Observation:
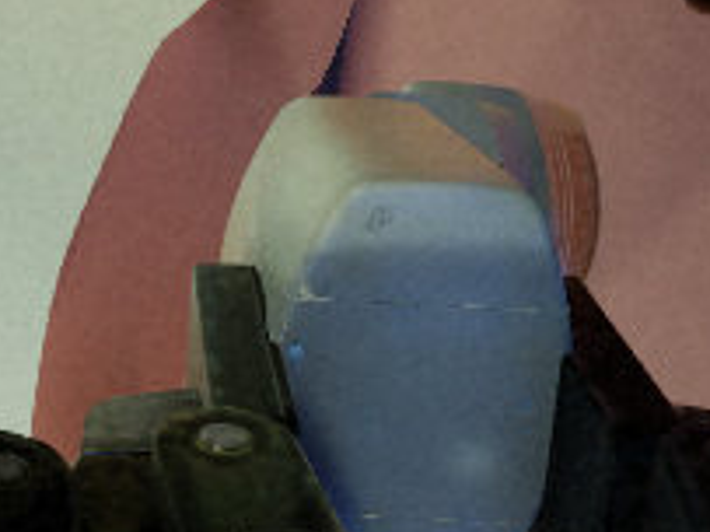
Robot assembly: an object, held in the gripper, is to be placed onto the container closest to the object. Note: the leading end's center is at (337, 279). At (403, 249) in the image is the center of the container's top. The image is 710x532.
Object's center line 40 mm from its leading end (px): (405, 398)
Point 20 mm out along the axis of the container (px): (367, 257)
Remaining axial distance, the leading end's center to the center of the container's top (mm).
Can't tell exactly from nearly end-on: roughly 8 to 29 mm. A side view would help.
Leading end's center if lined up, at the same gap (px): (380, 254)
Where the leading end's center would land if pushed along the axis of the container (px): (362, 272)
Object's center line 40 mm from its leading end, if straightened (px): (237, 306)
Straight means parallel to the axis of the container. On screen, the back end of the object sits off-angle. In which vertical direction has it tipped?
Down
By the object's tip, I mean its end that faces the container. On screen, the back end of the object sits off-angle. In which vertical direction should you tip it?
Up
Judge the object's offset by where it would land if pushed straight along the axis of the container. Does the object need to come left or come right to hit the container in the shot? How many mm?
Right, 5.3 mm
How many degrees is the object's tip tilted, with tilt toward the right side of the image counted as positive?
-24°
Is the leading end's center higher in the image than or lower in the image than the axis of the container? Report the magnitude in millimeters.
Lower, 3.2 mm
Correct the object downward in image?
No
